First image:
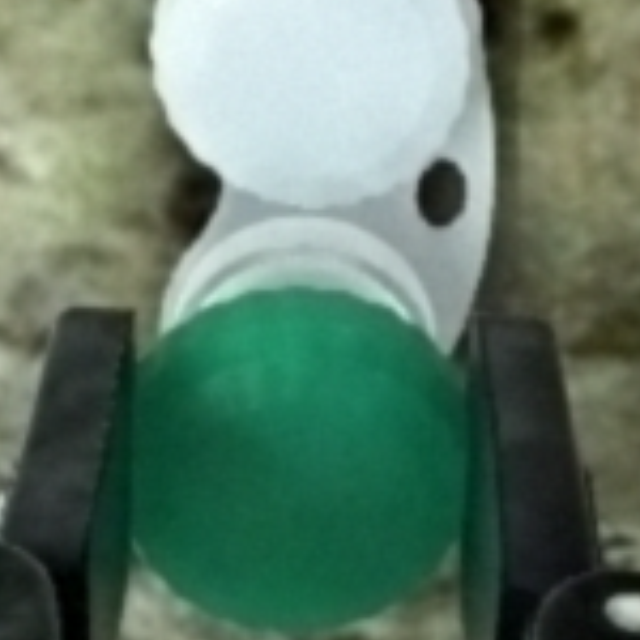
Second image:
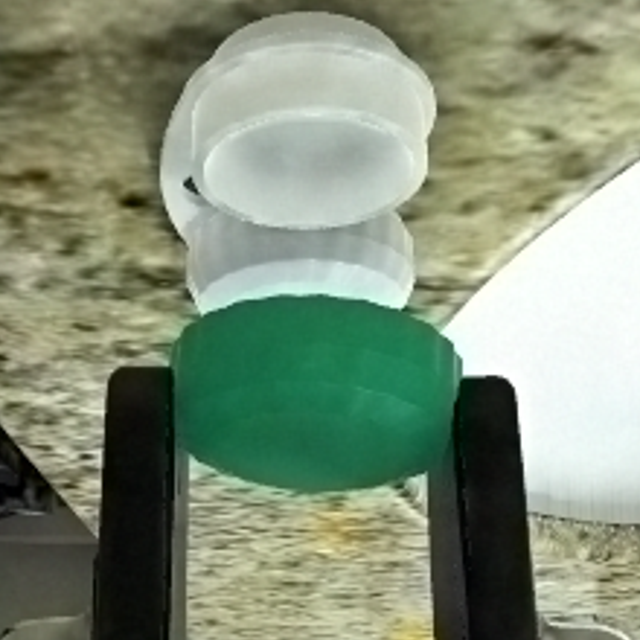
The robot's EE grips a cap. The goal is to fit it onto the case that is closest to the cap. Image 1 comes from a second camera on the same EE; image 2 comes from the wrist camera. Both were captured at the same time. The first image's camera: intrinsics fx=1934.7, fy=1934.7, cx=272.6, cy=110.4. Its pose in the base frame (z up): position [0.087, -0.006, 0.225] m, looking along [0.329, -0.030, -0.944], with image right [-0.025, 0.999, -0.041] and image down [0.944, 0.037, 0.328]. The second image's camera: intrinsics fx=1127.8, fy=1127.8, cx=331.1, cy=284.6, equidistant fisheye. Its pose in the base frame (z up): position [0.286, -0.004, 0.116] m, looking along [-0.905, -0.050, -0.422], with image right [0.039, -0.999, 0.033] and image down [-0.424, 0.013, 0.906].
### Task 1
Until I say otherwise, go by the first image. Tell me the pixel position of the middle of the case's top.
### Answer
(301, 368)

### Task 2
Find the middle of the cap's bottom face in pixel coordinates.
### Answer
(293, 438)

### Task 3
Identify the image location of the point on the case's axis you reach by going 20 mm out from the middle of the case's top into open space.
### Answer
(295, 468)

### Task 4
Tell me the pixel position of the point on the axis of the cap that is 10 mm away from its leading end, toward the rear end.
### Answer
(298, 507)

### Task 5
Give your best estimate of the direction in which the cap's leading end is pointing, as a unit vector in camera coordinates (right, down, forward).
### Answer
[-0.03, -0.43, 0.90]

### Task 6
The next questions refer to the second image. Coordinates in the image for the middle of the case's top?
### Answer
(309, 174)

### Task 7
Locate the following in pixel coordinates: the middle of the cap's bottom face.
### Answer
(316, 367)

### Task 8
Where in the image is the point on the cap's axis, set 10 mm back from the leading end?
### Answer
(312, 452)

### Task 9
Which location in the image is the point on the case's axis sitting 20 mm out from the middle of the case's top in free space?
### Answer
(314, 337)

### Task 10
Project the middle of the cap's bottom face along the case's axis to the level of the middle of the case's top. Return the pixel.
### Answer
(311, 192)

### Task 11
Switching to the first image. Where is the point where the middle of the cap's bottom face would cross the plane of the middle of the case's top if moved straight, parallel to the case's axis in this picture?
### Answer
(300, 331)

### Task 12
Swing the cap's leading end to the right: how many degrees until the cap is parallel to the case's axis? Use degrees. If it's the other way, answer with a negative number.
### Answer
4.5

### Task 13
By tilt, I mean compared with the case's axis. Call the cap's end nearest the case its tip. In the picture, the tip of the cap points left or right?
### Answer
left

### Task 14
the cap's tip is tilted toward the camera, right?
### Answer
yes

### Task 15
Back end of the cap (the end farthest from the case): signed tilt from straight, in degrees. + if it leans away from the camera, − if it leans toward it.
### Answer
6.1°

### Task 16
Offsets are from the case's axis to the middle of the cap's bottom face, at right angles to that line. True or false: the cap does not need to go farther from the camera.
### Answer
False

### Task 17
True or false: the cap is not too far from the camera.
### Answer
True
